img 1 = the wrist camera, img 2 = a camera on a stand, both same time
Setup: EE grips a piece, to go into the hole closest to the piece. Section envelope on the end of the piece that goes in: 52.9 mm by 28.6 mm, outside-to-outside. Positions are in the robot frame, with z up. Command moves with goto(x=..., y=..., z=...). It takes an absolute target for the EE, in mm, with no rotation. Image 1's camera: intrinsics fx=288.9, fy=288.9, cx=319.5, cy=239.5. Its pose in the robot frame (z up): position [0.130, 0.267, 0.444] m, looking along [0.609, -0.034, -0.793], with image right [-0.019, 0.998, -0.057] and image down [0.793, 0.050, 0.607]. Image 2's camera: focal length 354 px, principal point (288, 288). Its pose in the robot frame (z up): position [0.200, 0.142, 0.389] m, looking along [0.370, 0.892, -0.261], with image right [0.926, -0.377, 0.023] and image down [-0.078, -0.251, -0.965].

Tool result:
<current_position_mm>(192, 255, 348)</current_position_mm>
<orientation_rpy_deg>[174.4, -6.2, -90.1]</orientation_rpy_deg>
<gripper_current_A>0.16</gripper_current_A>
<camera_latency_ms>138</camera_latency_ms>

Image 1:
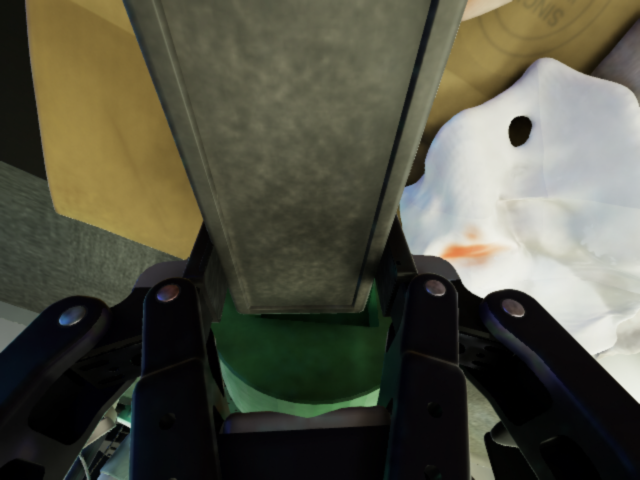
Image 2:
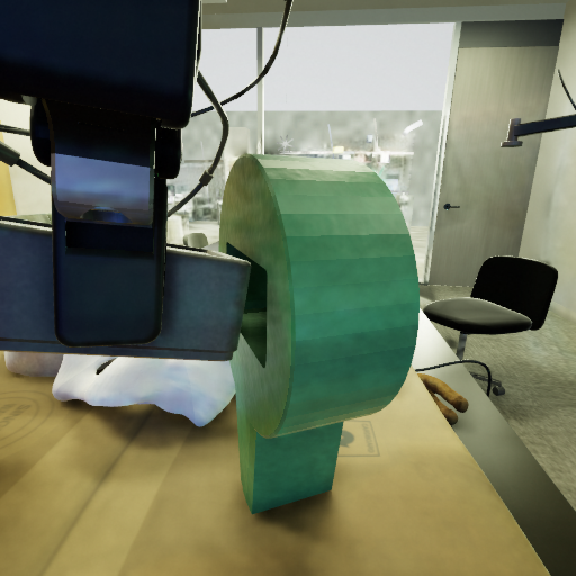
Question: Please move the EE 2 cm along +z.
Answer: goto(x=192, y=255, z=368)
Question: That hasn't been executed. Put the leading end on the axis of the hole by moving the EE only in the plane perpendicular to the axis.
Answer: goto(x=192, y=262, z=346)
